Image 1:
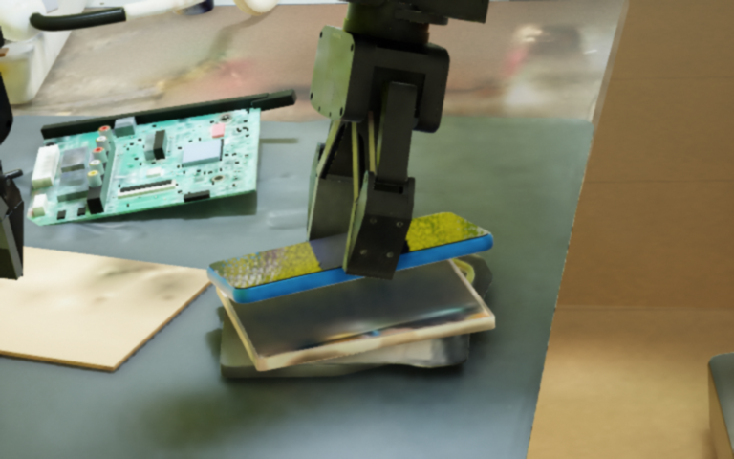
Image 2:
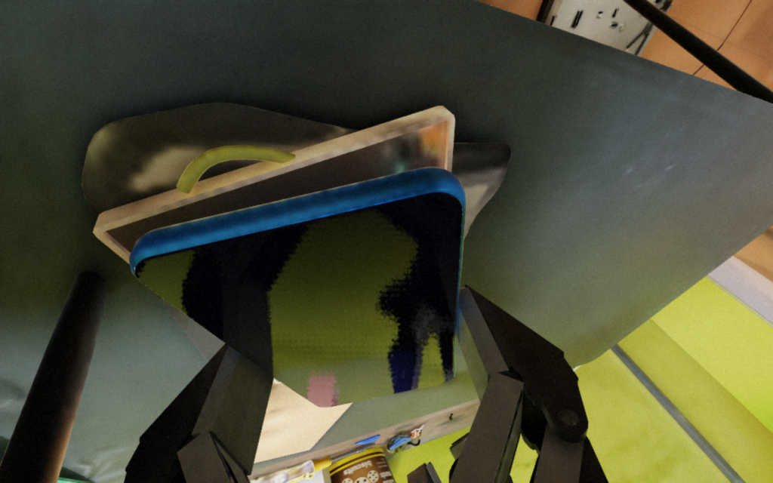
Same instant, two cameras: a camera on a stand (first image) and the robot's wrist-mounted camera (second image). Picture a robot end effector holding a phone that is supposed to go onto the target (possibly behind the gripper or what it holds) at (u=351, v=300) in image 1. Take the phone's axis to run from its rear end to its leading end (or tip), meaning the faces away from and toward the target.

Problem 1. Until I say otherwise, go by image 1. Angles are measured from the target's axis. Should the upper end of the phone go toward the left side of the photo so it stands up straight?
No
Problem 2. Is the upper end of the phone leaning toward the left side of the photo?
Yes
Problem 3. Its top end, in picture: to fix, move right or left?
right
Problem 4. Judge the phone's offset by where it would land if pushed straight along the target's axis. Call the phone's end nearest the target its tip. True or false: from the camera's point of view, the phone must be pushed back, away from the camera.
True
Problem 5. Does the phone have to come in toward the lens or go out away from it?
out
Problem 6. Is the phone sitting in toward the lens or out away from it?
in
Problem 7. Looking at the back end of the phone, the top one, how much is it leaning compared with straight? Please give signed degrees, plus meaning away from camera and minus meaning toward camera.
+11°
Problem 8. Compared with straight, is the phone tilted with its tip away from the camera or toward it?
It's tilted with its tip toward the camera.
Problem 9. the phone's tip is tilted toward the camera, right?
yes
